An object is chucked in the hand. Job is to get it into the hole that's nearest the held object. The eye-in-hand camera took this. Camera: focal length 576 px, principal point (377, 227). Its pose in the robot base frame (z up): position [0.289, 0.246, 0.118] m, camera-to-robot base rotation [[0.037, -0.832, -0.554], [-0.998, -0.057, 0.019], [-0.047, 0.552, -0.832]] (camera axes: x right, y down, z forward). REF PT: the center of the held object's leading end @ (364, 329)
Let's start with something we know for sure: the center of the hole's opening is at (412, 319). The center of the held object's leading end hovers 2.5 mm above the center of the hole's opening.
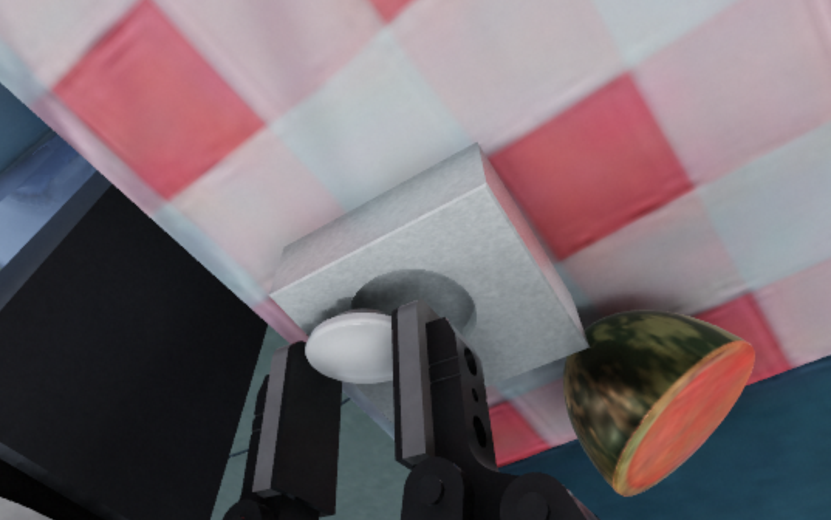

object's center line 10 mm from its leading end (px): (364, 364)
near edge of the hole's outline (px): (416, 269)
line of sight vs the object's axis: 57 degrees
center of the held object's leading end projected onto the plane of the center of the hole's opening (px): (365, 323)
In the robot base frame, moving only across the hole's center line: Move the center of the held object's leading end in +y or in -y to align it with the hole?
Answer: -y
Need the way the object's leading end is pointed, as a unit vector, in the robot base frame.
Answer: [0.23, 0.06, -0.97]
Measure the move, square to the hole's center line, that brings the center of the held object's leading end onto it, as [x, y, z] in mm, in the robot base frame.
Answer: [2.2, -12.3, 0.0]
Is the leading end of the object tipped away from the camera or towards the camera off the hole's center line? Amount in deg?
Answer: 14 degrees towards
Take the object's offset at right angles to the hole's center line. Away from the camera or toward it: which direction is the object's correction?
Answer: Toward the camera.
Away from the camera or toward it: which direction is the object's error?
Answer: Away from the camera.
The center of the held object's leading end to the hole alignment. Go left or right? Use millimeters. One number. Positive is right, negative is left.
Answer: 12.3
